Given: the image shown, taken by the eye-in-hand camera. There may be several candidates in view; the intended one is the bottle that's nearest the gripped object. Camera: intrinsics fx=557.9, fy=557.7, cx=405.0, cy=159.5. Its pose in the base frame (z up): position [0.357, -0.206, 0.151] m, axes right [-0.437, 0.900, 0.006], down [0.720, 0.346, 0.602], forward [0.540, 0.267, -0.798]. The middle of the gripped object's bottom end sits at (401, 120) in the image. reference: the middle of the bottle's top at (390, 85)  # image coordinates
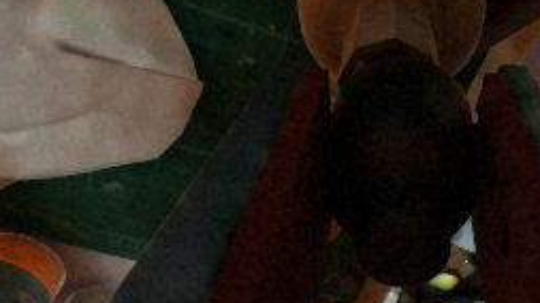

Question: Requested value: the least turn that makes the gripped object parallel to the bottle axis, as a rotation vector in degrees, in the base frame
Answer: [-1, 3, 0]

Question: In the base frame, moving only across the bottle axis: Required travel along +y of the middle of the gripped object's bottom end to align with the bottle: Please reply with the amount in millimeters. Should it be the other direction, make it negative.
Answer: -3

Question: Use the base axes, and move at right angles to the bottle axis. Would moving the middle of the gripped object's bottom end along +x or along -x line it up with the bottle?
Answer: -x

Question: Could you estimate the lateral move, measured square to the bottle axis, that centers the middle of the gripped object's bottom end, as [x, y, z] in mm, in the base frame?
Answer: [-1.7, -2.6, 0.0]

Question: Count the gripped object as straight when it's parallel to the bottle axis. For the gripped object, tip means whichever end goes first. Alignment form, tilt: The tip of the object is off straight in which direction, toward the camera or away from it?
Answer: The tip is off straight by 3° away from the camera.

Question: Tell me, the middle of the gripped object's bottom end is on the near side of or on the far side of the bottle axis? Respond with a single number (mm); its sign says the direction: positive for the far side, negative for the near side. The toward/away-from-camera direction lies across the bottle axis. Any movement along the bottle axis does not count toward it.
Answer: +3

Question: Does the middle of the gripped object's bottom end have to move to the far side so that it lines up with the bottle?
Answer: no

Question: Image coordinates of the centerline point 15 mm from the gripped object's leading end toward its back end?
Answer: (401, 183)

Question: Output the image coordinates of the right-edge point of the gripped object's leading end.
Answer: (470, 121)

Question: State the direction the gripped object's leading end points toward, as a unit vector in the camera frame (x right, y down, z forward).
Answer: [0.00, -0.56, 0.83]

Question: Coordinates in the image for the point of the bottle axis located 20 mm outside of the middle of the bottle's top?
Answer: (387, 171)

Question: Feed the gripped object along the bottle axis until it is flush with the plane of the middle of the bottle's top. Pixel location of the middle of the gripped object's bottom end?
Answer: (401, 101)

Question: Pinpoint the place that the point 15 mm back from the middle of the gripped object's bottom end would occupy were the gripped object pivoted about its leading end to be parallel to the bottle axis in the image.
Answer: (401, 189)

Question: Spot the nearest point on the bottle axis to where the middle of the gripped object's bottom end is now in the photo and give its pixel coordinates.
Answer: (389, 103)

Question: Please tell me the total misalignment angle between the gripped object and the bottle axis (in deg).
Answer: 3

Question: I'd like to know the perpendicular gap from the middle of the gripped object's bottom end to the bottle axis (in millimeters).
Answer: 3
